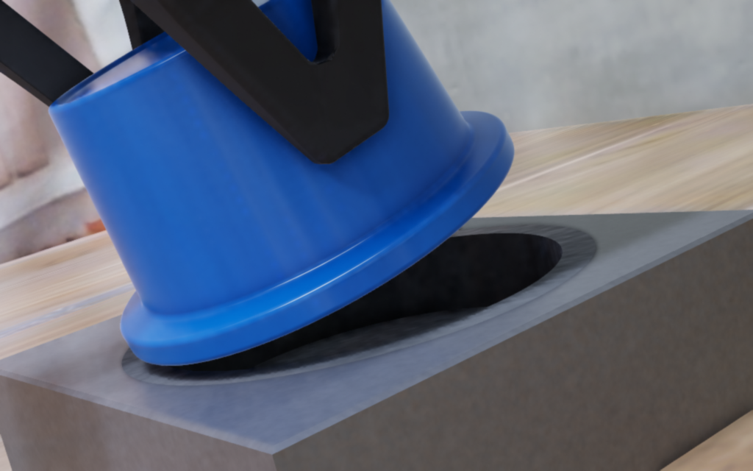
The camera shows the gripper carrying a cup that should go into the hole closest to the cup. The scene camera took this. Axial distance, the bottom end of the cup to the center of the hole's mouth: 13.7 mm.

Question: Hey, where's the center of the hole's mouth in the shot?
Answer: (357, 293)
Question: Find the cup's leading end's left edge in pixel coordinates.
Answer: (133, 337)
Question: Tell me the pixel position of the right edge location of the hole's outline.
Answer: (556, 241)
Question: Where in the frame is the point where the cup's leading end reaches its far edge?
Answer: (304, 190)
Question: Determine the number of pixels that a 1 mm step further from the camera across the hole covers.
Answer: 1.1
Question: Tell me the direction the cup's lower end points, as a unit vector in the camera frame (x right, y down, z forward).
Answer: [0.45, 0.84, 0.30]
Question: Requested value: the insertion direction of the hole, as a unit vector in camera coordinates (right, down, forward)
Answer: [0.24, 0.96, 0.17]
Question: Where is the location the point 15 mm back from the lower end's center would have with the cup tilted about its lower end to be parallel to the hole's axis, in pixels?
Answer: (300, 163)
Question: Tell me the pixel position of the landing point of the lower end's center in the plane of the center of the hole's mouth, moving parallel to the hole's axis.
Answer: (338, 307)
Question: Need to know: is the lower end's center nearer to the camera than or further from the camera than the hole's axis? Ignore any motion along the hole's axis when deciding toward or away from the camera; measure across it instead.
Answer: Nearer
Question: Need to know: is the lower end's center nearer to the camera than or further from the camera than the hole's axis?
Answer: Nearer
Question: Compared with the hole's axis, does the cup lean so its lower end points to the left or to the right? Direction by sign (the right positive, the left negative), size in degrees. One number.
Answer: 14
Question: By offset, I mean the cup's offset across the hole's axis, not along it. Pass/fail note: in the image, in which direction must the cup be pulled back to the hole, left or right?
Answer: Right
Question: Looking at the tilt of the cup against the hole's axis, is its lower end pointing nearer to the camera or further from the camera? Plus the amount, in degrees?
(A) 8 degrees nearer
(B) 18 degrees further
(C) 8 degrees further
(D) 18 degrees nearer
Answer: C
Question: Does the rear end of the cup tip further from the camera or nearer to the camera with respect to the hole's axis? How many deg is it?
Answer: Nearer, 8 degrees
